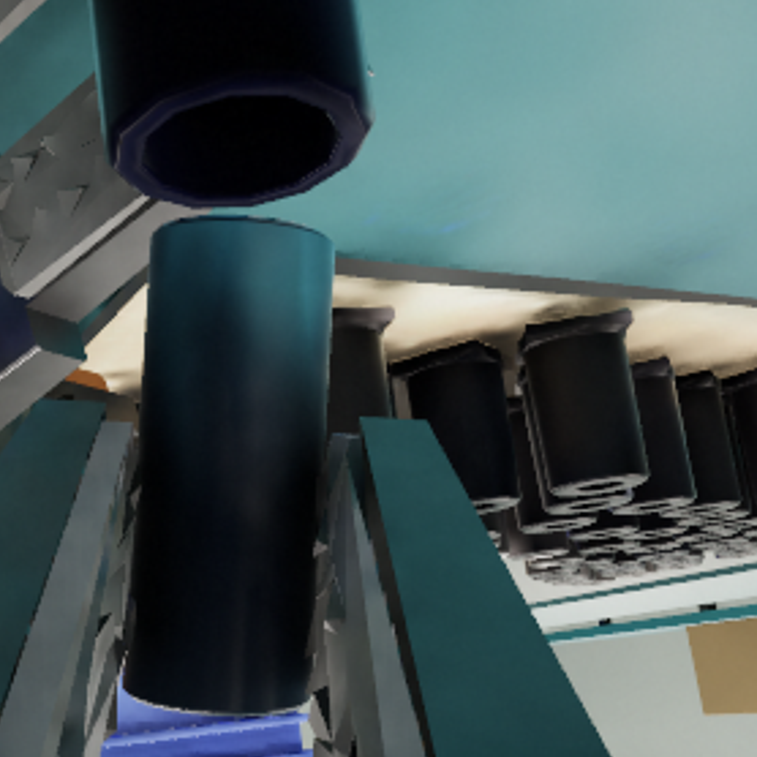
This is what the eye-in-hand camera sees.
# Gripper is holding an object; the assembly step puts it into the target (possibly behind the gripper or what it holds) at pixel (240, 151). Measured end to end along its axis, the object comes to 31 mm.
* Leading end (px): (243, 237)
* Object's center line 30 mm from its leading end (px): (217, 681)
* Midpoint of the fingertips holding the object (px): (226, 522)
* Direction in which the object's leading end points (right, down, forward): [0.06, -1.00, 0.06]
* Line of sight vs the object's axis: 76 deg
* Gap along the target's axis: 7.0 mm
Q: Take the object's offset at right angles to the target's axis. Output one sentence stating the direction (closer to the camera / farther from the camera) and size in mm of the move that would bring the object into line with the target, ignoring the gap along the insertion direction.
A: Move it 1.1 mm farther from the camera.
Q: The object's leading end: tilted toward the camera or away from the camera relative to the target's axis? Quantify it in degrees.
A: Toward, 10 deg
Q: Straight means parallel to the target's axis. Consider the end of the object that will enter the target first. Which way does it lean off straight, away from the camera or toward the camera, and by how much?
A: Toward the camera, 10°
